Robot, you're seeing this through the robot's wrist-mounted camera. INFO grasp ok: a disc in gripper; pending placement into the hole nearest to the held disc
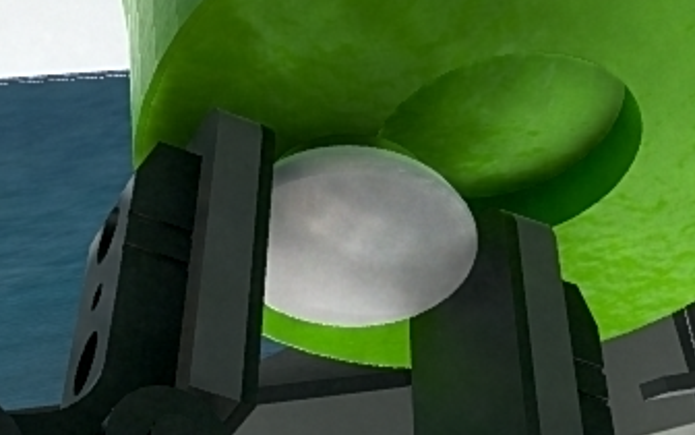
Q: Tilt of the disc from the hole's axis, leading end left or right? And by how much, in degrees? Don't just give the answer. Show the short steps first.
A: Leading end at (348,191)
10 mm back along its center line: (348,258)
If it were straight, that would be at (361,258)
The difference has a component of 12.0 px left
At about 8.98 px/mm, that's 12.0 / 8.98 = 1.3 mm
Its rear end leans asin(1.3 / 10) = 7° that way, so its leading end points right
Answer: right, 7°
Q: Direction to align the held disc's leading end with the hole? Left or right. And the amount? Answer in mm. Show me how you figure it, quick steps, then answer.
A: Leading end at (348,191), hole at (505,153)
Gap along the axis ≈ 1.9 mm
Pushed straight in, it lands at (346,178)
Its miss has a component of 160.7 px left
Scale that way ≈ 8.62 px/mm
Offset = 160.7 / 8.62 = 18.6 mm
Answer: right, 18.6 mm
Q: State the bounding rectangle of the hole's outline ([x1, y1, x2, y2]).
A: [370, 52, 642, 241]
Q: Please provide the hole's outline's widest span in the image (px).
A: 277 px
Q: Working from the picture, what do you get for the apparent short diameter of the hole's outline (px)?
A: 180 px
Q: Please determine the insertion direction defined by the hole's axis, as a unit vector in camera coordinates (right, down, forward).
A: [-0.07, -0.68, 0.73]
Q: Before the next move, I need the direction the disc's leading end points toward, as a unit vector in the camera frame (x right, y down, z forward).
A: [0.07, -0.68, 0.73]
